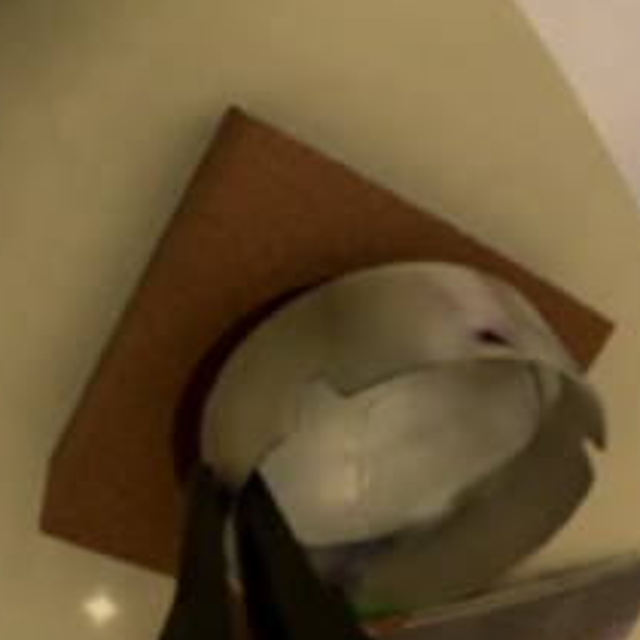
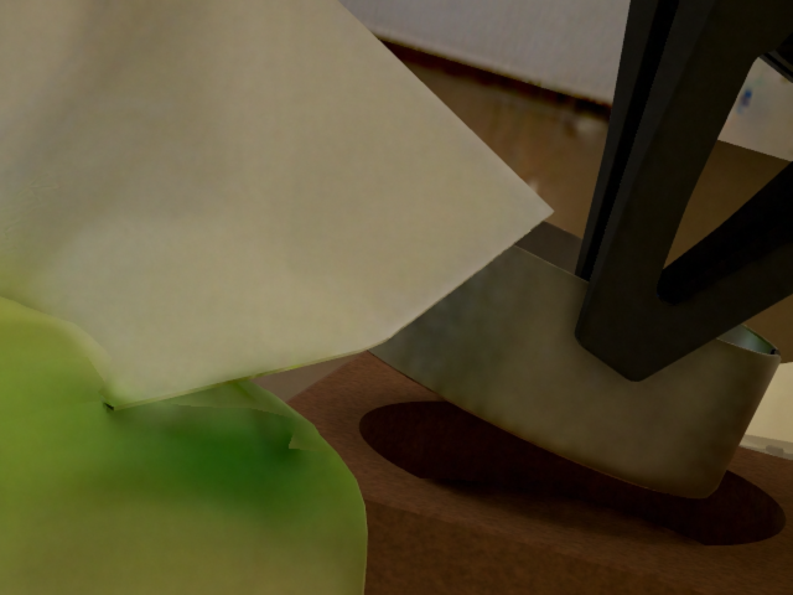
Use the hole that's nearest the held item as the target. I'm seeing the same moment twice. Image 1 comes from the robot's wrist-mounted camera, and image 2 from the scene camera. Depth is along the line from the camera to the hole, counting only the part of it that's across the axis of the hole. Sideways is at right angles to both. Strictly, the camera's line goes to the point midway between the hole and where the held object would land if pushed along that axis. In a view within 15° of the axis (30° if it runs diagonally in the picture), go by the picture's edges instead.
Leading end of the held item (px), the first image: (381, 412)
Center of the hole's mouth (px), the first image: (342, 437)
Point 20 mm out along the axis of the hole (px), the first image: (366, 483)
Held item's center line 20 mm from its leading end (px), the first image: (409, 477)
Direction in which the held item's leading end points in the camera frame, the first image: [-0.15, -0.49, 0.86]
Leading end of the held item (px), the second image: (516, 402)
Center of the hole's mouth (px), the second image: (572, 469)
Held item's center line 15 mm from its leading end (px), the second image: (551, 331)
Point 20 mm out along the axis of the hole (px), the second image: (595, 368)
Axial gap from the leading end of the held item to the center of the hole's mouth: 10 mm
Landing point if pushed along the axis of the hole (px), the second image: (505, 452)
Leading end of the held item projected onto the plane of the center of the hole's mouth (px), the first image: (368, 392)
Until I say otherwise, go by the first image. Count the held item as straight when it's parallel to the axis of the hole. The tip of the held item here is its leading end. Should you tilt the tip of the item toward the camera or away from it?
away
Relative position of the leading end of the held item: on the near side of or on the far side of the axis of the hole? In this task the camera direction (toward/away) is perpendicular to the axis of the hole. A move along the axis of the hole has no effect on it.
Near side
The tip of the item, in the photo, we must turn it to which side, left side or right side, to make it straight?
left
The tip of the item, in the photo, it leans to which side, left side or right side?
right
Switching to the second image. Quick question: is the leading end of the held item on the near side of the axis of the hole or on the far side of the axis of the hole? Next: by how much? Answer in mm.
1 mm to the far side
